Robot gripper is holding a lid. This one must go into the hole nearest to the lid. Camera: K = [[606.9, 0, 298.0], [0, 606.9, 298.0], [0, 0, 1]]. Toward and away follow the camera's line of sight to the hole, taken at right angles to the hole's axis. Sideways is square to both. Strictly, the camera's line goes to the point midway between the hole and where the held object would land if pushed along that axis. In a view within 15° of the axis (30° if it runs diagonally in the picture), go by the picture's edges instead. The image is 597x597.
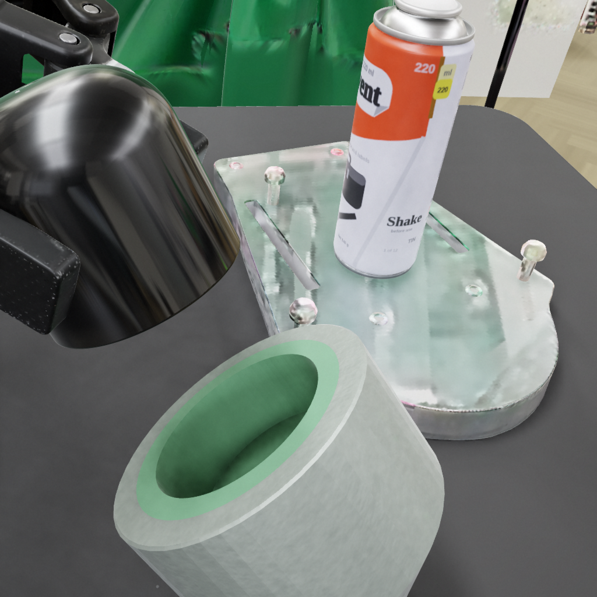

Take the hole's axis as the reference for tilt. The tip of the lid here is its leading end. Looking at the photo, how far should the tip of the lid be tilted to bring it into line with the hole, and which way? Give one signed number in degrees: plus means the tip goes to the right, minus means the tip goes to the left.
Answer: 6°

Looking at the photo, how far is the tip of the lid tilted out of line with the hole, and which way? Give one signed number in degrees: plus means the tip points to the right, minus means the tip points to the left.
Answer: -6°

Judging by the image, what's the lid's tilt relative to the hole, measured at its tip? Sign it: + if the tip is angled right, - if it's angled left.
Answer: -6°

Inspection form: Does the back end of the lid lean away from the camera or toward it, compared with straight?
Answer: The back end leans 10° toward the camera.

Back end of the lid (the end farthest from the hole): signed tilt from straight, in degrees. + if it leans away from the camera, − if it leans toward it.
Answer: -10°

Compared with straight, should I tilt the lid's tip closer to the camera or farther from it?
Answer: Closer to the camera.

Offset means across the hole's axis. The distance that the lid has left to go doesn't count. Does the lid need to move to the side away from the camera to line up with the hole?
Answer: Yes

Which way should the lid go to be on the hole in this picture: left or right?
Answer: left

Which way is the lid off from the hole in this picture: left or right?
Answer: right
